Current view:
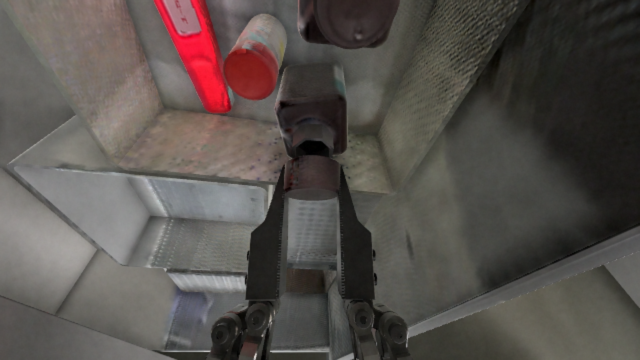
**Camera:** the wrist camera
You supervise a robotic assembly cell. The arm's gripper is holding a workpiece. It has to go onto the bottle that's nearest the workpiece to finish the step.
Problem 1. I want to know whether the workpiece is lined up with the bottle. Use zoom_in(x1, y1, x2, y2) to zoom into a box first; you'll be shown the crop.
zoom_in(280, 110, 380, 210)
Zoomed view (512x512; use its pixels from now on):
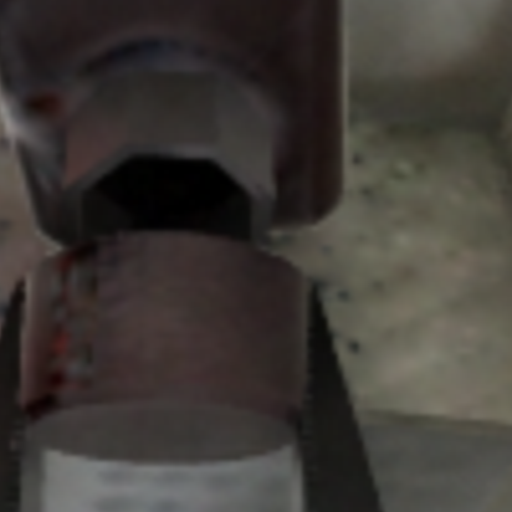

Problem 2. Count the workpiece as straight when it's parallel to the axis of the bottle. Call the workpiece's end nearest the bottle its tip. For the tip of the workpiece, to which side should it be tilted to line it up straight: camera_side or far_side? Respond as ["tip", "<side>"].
["tip", "far_side"]

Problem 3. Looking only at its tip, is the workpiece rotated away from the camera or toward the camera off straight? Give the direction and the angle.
Toward the camera, 25°

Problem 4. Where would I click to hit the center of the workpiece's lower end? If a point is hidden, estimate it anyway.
(168, 284)

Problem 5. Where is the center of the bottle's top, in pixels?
(167, 226)

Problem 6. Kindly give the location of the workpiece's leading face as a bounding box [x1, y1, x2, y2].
[27, 228, 308, 328]

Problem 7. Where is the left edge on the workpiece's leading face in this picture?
(26, 281)

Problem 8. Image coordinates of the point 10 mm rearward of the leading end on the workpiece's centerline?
(166, 383)

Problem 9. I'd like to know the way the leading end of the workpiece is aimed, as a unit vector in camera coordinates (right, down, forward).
[0.01, -0.96, 0.29]

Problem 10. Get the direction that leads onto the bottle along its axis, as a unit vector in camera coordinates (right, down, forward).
[-0.01, -0.75, 0.67]

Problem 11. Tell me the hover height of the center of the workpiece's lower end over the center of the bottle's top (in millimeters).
8.2

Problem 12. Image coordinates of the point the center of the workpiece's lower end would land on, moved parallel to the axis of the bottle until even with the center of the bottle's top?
(169, 227)

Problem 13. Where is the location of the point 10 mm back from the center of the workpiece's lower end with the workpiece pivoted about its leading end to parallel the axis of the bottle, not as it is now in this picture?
(167, 361)
